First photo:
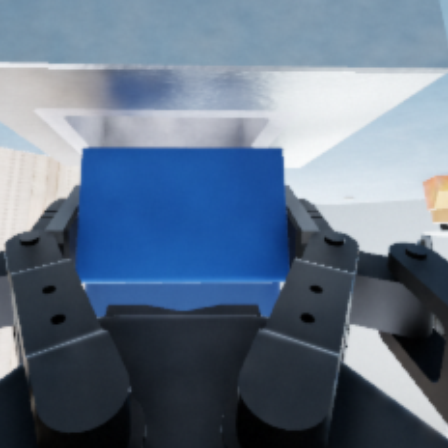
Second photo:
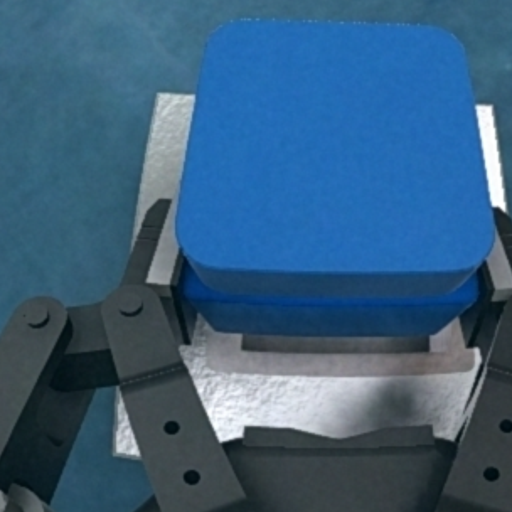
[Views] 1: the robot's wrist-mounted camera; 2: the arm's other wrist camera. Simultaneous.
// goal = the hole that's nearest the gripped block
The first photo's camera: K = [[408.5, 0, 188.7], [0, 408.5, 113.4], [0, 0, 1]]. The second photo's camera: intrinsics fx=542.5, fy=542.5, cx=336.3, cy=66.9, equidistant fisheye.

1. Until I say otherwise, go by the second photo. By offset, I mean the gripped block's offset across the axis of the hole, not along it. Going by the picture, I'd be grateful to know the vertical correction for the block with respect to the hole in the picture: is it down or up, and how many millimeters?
Down, 3.8 mm
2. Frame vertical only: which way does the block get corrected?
Toward the bottom
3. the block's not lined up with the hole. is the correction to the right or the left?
to the right
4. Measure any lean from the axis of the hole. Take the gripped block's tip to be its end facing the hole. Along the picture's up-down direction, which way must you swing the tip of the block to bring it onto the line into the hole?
Upward
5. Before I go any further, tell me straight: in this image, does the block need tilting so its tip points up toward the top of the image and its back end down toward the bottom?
Yes
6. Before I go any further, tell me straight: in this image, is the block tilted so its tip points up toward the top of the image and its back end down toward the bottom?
No
